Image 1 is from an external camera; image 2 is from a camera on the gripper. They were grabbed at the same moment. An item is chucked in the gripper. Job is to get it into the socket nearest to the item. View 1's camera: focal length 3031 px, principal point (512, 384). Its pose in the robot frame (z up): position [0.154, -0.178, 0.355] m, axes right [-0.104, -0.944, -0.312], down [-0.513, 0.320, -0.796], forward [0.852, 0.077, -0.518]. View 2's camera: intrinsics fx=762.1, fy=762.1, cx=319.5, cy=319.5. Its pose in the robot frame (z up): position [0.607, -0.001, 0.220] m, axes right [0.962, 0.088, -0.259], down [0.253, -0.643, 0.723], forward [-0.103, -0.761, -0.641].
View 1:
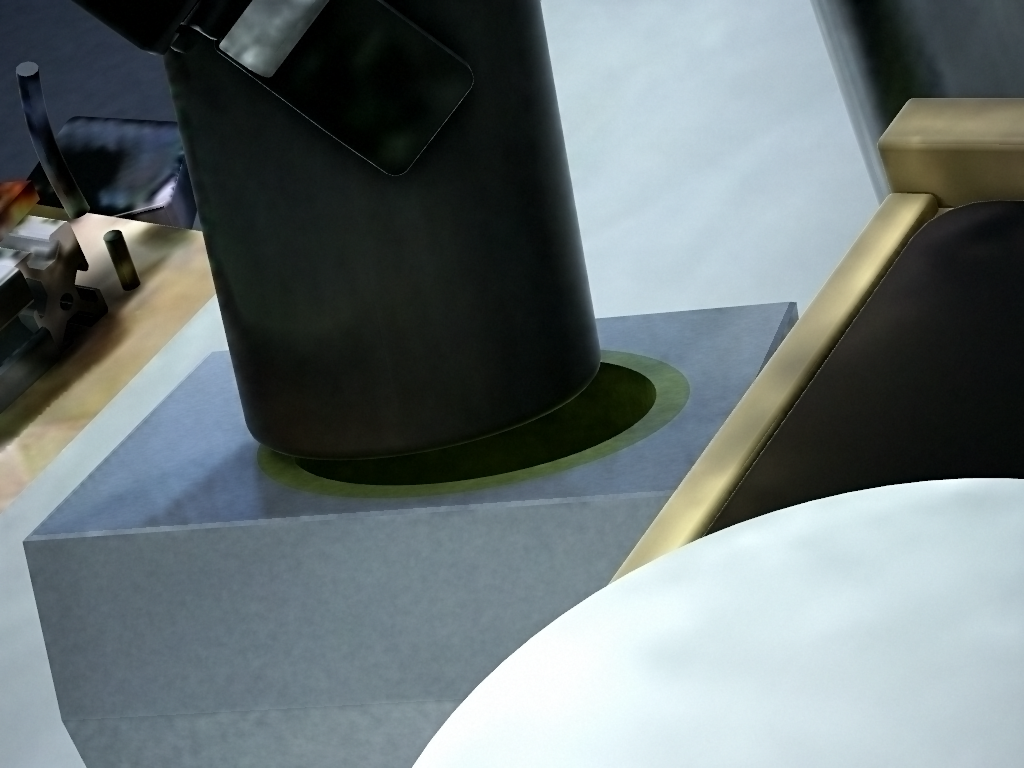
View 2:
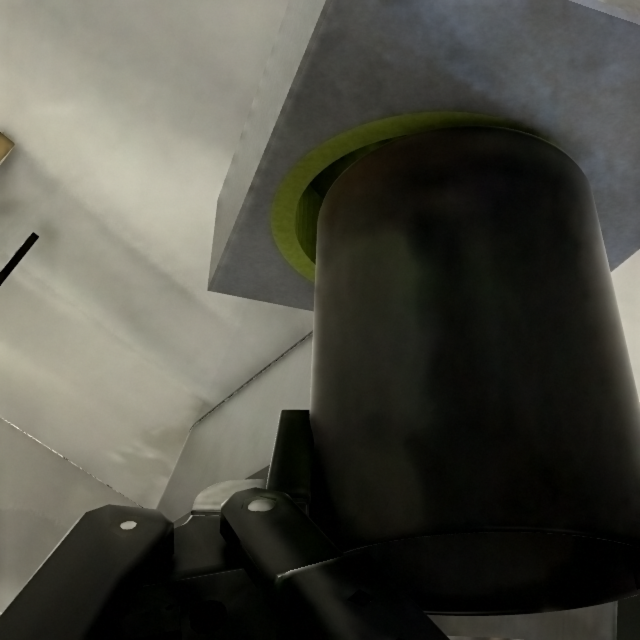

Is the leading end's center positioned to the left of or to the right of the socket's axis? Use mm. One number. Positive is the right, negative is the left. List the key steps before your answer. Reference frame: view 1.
Leading end at (425, 399), socket at (472, 418)
Gap along the axis ≈ 3.4 mm
Pushed straight in, it lands at (429, 417)
Its miss has a component of 42.8 px to the left
Scale that way ≈ 5.65 px/mm
Offset = 42.8 / 5.65 = 7.6 mm
=> -7.6
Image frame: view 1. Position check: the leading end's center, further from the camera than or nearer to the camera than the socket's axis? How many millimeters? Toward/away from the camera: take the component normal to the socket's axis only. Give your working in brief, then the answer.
View 1: leading end at (425, 399), socket at (472, 418)
View 2: leading end at (451, 219), socket at (424, 226)
Let g be the gap along the axis, d the offset away from view 1's camera, and s the offset to the right in view 1
s ≈ -7.6 mm
In view 1 it looks 4.7 mm out along the axis: 0.95 g + 0.3 d = 4.7
In view 2 it looks 6.3 mm across the axis (right is positive): 0.98 d - 0.19 s = 6.3
Solving: g = 3.4 mm, d = 5.0 mm
=> Further, 5.0 mm
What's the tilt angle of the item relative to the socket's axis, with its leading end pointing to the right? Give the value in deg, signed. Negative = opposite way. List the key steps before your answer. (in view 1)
Leading end at (425, 399)
30 mm back along its center line: (393, 238)
If it were straight, that would be at (397, 238)
The difference has a component of 4.4 px to the left
At about 5.73 px/mm, that's 4.4 / 5.73 = 0.8 mm
Its back end leans asin(0.8 / 30) = 2° that way, so its leading end points to the right
=> 2
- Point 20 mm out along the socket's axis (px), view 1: (454, 311)
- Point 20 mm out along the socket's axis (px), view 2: (428, 294)
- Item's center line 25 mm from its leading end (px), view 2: (459, 308)
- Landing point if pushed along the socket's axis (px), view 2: (450, 207)
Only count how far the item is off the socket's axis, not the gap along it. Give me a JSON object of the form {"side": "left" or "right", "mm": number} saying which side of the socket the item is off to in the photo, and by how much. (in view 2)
{"side": "right", "mm": 6.4}
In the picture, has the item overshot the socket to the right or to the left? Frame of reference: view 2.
It has overshot to the right.
